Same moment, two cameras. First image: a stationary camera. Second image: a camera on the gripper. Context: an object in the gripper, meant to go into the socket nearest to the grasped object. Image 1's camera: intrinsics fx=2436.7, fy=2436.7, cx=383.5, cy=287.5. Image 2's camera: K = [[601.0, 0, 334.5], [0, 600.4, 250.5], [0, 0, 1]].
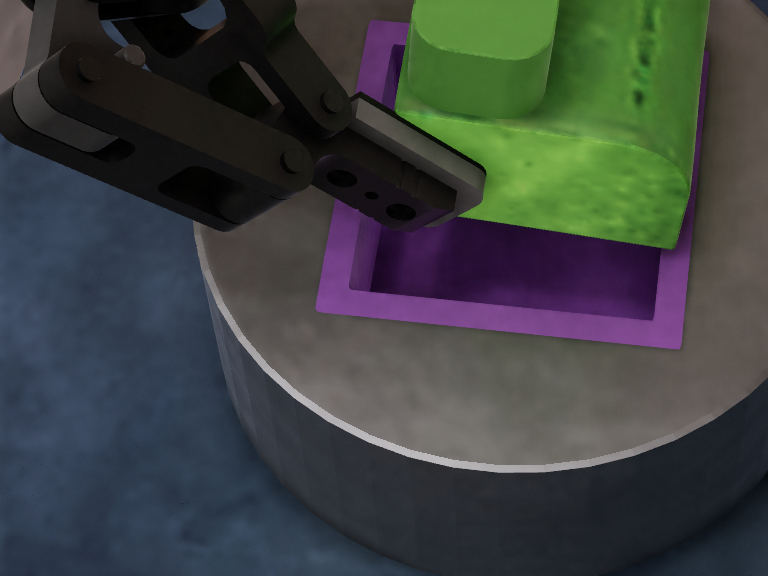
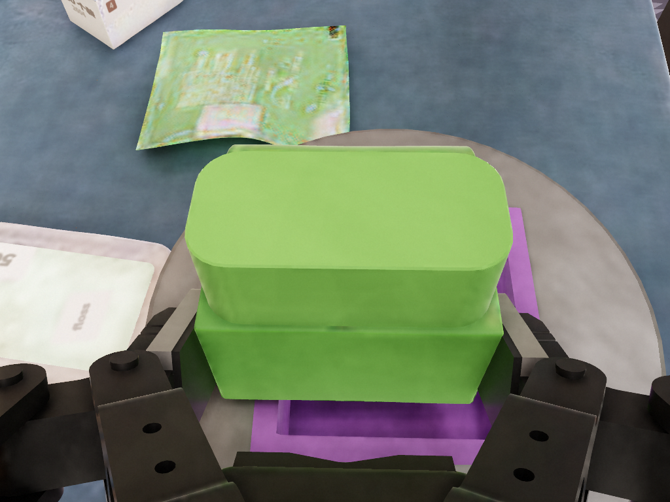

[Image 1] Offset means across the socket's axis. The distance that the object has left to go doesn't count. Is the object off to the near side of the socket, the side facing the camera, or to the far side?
far
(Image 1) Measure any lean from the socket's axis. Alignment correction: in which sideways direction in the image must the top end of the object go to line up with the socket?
Left
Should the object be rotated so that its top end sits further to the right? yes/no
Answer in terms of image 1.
no
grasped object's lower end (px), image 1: (548,111)
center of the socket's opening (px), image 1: (517,177)
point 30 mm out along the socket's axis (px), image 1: (517,100)
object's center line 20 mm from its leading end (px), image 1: (556,59)
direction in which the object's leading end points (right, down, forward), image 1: [-0.04, 0.51, 0.86]
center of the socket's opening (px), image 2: (400,319)
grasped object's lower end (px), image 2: (348,295)
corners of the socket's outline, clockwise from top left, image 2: (291,221), (503,224), (535,440), (276,435)
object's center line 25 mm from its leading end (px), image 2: (348,243)
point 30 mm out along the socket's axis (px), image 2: (411,268)
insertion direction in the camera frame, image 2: [0.01, 0.51, 0.86]
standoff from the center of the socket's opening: 5.0 mm
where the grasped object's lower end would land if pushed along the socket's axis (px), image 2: (348,302)
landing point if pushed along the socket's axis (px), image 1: (547,124)
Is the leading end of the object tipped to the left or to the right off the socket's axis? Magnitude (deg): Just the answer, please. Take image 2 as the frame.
1 degree right
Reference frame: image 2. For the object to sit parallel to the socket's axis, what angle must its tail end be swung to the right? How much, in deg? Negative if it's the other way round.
+1
